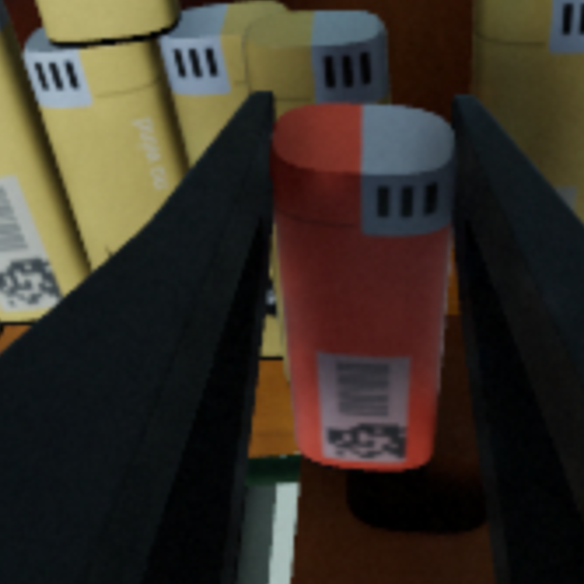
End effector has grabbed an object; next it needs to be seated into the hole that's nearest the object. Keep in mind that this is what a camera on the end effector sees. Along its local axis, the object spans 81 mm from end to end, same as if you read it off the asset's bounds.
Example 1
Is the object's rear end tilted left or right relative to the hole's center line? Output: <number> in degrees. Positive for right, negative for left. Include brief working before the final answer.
Leading end at (364, 435)
50 mm back along its center line: (363, 274)
If it were straight, that would be at (356, 220)
The difference has a component of 7.3 px right
At about 6.48 px/mm, that's 7.3 / 6.48 = 1.1 mm
Its rear end leans asin(1.1 / 50) = 1° that way, so its leading end points left
Answer: 1
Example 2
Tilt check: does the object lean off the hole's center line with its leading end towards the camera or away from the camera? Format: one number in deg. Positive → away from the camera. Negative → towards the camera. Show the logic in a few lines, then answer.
Leading end at (364, 435)
50 mm back along its center line: (363, 274)
If it were straight, that would be at (356, 220)
The difference has a component of 49.9 px towards the camera
At about 5.61 px/mm, that's 49.9 / 5.61 = 8.9 mm
Its rear end leans asin(8.9 / 50) = 10° that way, so its leading end points away from the camera
Answer: 10
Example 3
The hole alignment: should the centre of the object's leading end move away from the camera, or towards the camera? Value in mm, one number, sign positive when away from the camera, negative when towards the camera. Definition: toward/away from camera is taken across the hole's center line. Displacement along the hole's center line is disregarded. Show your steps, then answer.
Leading end at (364, 435), hole at (417, 491)
Gap along the axis ≈ 10.0 mm
Pushed straight in, it lands at (365, 472)
Its miss has a component of 17.1 px away from the camera
Scale that way ≈ 6.36 px/mm
Offset = 17.1 / 6.36 = 2.7 mm
Answer: -2.7
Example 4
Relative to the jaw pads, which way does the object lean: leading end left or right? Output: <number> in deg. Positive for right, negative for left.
1
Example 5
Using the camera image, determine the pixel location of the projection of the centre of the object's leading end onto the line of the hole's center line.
(417, 453)
